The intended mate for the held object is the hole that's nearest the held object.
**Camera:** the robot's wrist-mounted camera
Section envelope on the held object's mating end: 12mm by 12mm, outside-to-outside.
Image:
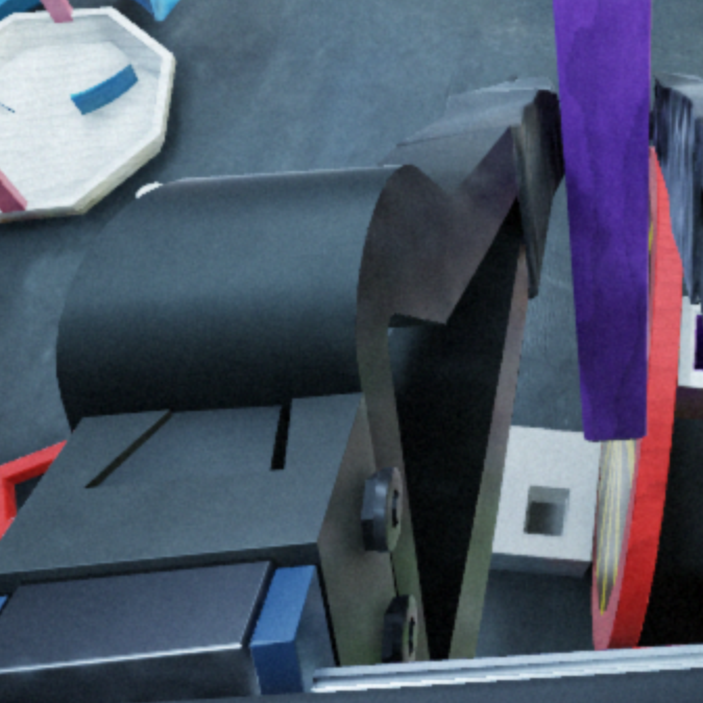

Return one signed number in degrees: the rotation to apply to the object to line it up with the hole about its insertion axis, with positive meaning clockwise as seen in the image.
6.4
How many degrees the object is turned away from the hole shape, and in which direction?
6.4° counterclockwise
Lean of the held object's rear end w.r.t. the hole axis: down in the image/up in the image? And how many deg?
13.7° up
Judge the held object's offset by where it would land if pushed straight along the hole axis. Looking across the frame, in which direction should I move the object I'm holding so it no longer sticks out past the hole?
To the left.
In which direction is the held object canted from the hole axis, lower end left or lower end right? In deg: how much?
7.2° right
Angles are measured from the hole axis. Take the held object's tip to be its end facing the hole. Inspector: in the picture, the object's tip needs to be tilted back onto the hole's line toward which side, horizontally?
Left
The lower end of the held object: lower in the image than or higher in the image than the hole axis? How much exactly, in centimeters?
0.55 cm lower
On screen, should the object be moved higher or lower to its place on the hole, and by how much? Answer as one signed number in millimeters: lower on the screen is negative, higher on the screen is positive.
+5.5 mm
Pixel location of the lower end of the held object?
(614, 418)
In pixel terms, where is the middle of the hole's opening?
(547, 510)
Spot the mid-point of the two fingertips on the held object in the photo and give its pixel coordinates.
(605, 110)
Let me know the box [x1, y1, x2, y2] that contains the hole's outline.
[522, 484, 570, 537]
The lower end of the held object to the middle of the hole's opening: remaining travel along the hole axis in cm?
Unclear when looking along the axis: roughly 10.90 to 14.40 cm. A look from the side would help.
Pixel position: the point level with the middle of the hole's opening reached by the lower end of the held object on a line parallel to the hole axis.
(568, 531)
